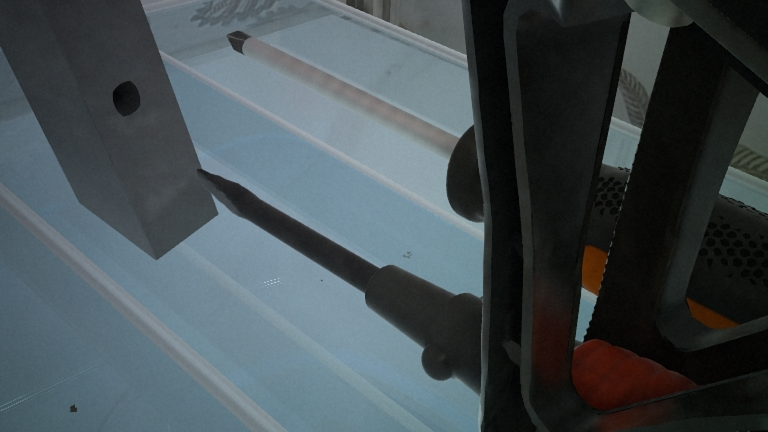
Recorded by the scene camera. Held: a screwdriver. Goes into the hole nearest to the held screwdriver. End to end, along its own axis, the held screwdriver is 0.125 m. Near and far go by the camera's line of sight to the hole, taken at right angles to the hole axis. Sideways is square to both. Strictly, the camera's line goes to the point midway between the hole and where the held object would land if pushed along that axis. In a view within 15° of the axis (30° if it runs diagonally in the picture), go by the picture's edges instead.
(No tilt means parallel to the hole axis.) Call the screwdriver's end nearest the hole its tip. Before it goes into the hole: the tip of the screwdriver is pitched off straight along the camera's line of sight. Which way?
Away from the lens
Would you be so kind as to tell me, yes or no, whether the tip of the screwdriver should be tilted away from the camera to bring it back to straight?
No
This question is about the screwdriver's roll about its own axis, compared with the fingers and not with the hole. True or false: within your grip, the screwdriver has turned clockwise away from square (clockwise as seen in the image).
False
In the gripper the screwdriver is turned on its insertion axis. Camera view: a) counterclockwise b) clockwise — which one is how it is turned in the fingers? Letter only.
a
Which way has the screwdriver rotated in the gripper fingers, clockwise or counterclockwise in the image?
Counterclockwise
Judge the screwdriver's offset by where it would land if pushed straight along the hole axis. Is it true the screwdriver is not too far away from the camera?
No
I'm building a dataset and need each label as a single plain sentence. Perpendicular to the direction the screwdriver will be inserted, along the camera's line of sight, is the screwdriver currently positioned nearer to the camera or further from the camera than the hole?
It is positioned further from the camera.
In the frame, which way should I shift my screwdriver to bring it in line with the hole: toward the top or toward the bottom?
top
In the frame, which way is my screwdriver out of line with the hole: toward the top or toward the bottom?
bottom
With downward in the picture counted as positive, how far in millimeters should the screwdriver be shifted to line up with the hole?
-5.2 mm
